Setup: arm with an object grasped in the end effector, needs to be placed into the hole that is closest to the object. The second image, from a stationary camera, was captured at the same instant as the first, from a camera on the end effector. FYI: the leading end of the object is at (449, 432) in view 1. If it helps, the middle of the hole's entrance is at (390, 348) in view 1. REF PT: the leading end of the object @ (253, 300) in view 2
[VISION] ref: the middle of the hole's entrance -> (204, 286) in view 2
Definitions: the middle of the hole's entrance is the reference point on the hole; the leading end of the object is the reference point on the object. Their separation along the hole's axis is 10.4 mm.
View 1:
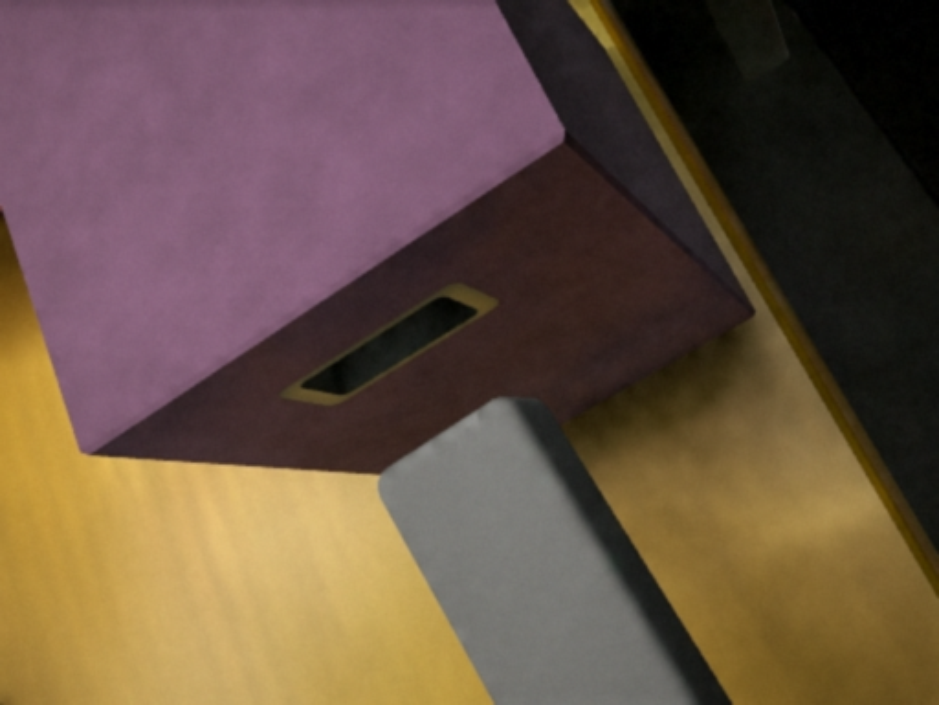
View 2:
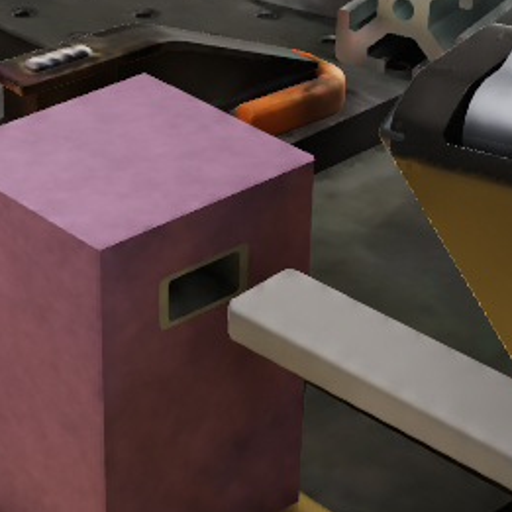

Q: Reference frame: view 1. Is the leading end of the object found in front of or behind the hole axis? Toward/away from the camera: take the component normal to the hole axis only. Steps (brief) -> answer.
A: View 1: leading end at (449, 432), hole at (390, 348)
View 2: leading end at (253, 300), hole at (204, 286)
Let g be the gap along the axis, d the offset away from view 1's camera, and s the offset to the right in view 1
s ≈ 1.9 mm
In view 1 it looks 9.2 mm out along the axis: 0.94 g + 0.35 d = 9.2
In view 2 it looks -2.3 mm across the axis (down is positive): 0.94 d - 0.34 s = -2.3
Solving: g = 10.4 mm, d = -1.8 mm
Answer: In front

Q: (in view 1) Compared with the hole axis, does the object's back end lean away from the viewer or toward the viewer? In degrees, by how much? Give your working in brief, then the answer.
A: If it were straight, the object would be seen about 75° from end-on
It's seen about 75° from end-on
Its back end leans 75 - 75 = 0°
Answer: 0 degrees

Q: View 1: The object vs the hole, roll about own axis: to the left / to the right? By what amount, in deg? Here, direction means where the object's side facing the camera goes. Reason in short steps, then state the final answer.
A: Across its leading end, its midline runs from (389, 477) to (512, 383)
Matched to the hole, that would run from (386, 477) to (515, 384)
So it's rolled about 5° to the left
Answer: Left, 5 degrees

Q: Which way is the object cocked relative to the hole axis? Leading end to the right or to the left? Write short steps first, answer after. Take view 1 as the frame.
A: Leading end at (449, 432)
20 mm back along its center line: (562, 627)
If it were straight, that would be at (541, 638)
The difference has a component of 23.8 px to the right
At about 11.68 px/mm, that's 23.8 / 11.68 = 2.0 mm
Its back end leans asin(2.0 / 20) = 6° that way, so its leading end points to the left
Answer: Left

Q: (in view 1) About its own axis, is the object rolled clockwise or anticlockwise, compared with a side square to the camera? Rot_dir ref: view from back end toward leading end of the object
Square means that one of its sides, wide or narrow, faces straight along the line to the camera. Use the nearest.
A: Anticlockwise
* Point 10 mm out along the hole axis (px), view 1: (430, 440)
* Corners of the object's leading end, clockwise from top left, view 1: (366, 479), (493, 382), (531, 385), (411, 475)
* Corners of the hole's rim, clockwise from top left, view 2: (168, 281), (240, 249), (239, 290), (168, 323)
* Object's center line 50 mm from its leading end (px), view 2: (484, 421)
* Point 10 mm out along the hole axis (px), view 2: (241, 308)
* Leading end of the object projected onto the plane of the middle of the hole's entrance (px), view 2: (214, 277)
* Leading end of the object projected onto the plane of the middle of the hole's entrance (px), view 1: (405, 334)

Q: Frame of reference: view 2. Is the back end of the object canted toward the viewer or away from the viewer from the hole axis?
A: Away
